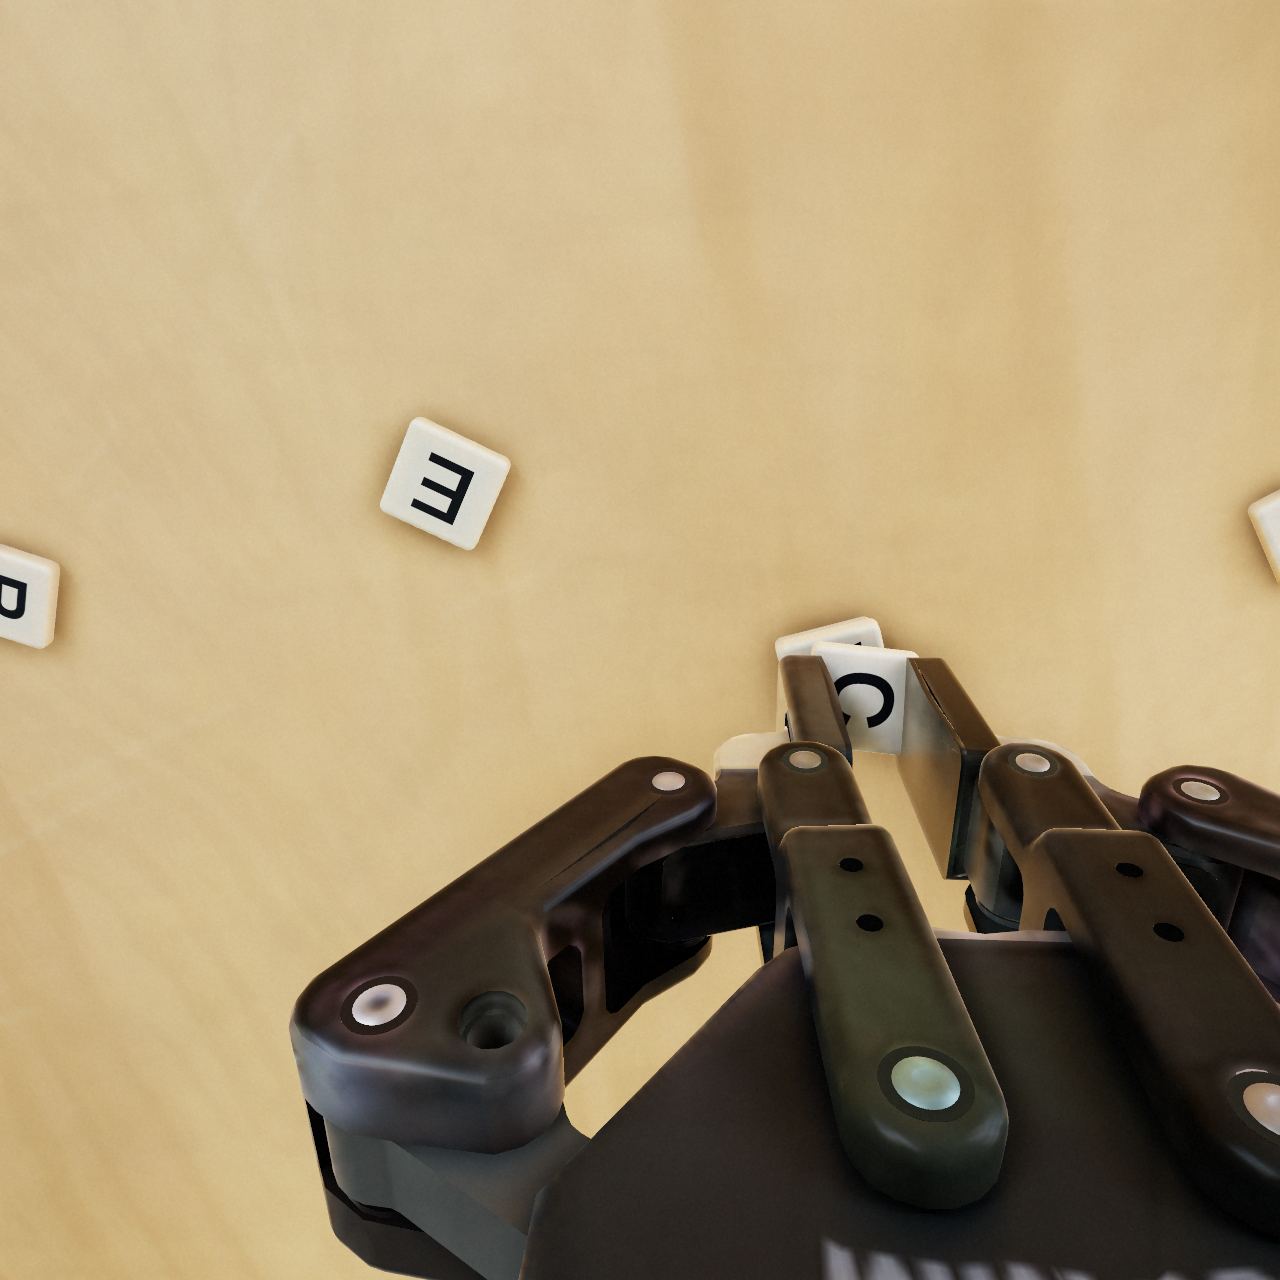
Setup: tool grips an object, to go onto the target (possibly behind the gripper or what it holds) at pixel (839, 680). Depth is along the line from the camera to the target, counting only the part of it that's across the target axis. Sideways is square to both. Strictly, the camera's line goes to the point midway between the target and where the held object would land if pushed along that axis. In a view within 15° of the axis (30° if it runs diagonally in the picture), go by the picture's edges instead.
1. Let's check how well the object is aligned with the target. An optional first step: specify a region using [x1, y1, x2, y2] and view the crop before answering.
[710, 570, 980, 840]
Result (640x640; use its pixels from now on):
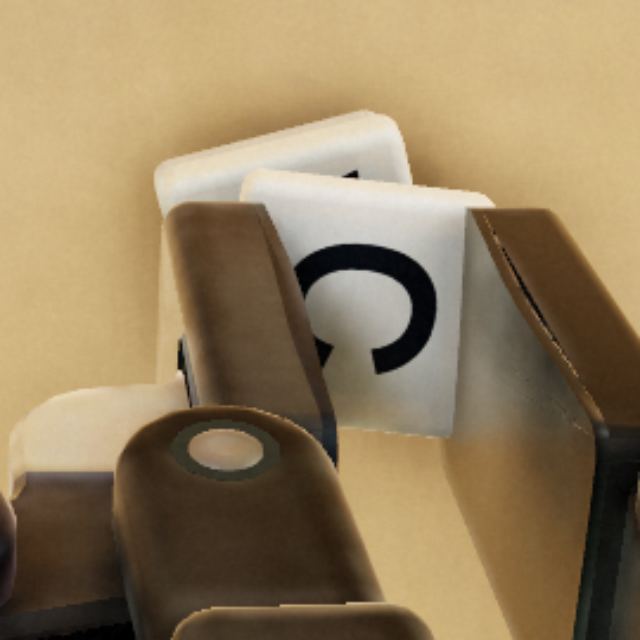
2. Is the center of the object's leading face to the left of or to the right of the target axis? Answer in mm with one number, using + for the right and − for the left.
2.2
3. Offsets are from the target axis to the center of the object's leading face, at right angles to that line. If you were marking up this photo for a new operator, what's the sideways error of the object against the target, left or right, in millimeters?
Right, 2.2 mm
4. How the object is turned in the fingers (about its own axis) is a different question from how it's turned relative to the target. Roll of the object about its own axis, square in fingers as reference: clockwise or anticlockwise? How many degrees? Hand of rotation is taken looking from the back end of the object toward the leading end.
clockwise, 6°
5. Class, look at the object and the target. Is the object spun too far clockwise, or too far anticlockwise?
clockwise
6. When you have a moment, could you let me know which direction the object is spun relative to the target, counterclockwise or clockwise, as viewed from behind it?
Clockwise
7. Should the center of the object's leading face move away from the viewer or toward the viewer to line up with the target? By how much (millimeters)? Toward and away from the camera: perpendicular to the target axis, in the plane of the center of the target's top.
away, 0.3 mm
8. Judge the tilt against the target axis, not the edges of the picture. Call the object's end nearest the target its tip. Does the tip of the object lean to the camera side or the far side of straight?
It leans to the far side, by 9°.
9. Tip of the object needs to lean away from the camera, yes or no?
No
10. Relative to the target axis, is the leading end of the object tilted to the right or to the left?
left
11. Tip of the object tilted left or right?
Left
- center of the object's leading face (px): (347, 295)
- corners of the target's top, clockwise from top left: (162, 187), (402, 127), (447, 333), (216, 388)
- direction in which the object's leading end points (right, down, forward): [0.05, -0.26, 0.96]
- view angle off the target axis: 29°
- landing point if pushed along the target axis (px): (332, 249)
